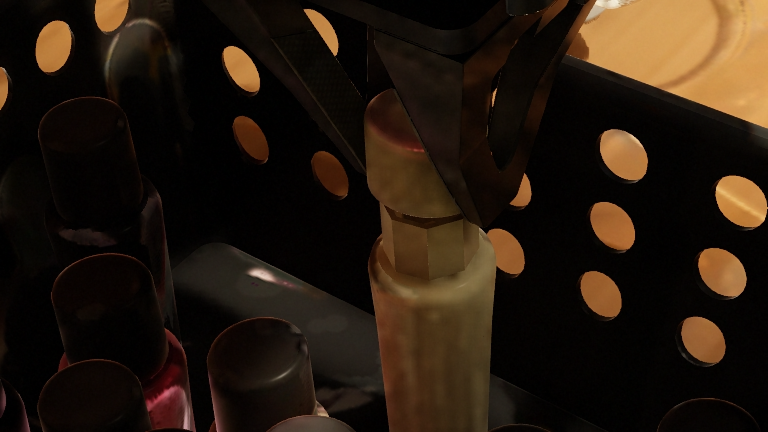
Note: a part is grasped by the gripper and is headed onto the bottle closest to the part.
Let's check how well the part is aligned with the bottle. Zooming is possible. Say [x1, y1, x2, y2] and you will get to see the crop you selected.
[370, 120, 540, 290]
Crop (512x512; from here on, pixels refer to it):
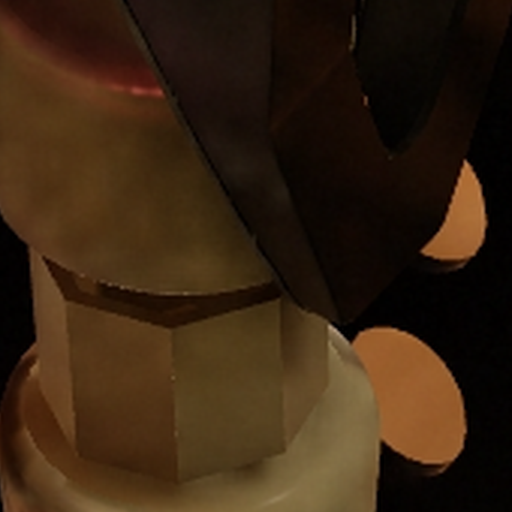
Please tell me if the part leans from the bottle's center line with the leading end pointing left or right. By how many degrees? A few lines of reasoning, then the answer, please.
Leading end at (176, 193)
10 mm back along its center line: (175, 86)
If it were straight, that would be at (170, 91)
The difference has a component of 5.1 px right
At about 13.46 px/mm, that's 5.1 / 13.46 = 0.4 mm
Its back end leans asin(0.4 / 10) = 2° that way, so its leading end points left
=> left, 2°
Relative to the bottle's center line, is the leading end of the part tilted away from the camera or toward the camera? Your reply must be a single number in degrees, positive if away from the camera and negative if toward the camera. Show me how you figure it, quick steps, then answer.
If it were straight, the part would be seen about 49° from end-on
It's seen about 53° from end-on
Its back end leans 53 - 49 = 4° away from the camera, so its leading end points toward the camera
=> -4
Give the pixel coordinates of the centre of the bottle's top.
(176, 229)
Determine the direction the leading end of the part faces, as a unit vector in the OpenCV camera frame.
[0.02, 0.78, 0.62]
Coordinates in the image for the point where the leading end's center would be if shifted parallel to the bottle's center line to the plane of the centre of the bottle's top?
(178, 231)
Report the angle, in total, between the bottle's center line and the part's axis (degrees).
4°
